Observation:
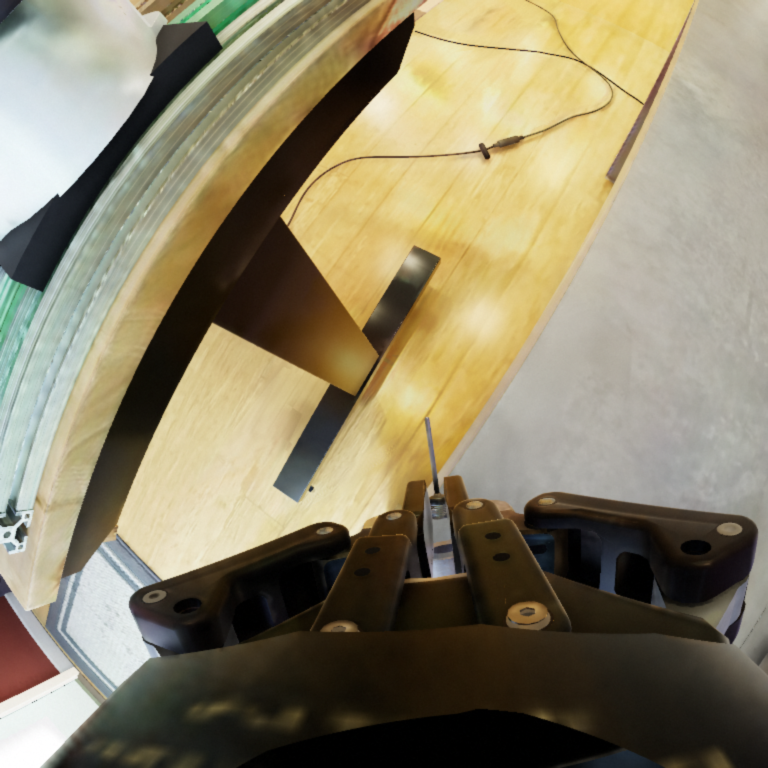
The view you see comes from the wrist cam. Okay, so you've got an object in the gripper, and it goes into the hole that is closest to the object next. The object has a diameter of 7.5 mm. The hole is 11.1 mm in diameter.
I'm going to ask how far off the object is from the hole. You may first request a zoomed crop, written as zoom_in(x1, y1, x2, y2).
zoom_in(380, 420, 560, 600)
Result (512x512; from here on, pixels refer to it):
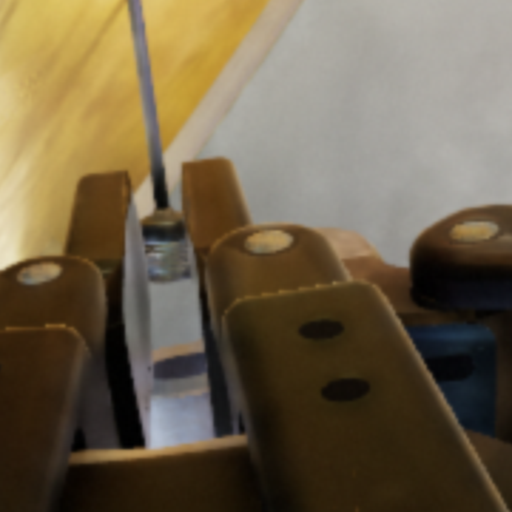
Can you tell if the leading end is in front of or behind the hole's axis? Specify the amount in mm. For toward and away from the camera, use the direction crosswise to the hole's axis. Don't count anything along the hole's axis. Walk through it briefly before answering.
Leading end at (171, 276), hole at (184, 365)
Gap along the axis ≈ 11.1 mm
Pushed straight in, it lands at (183, 355)
Its miss has a component of 10.8 px away from the viewer
Scale that way ≈ 2.02 px/mm
Offset = 10.8 / 2.02 = 5.3 mm
Final answer: behind, 5.3 mm
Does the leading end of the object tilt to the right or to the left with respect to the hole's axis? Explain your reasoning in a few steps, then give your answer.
Leading end at (171, 276)
30 mm back along its center line: (141, 54)
If it were straight, that would be at (135, 55)
The difference has a component of 6.4 px to the right
At about 7.63 px/mm, that's 6.4 / 7.63 = 0.8 mm
Its tail end leans asin(0.8 / 30) = 2° that way, so its leading end points to the left
Final answer: left
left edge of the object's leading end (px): (143, 280)
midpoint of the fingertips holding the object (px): (167, 235)
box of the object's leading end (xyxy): [143, 268, 199, 284]
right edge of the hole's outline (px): (227, 358)
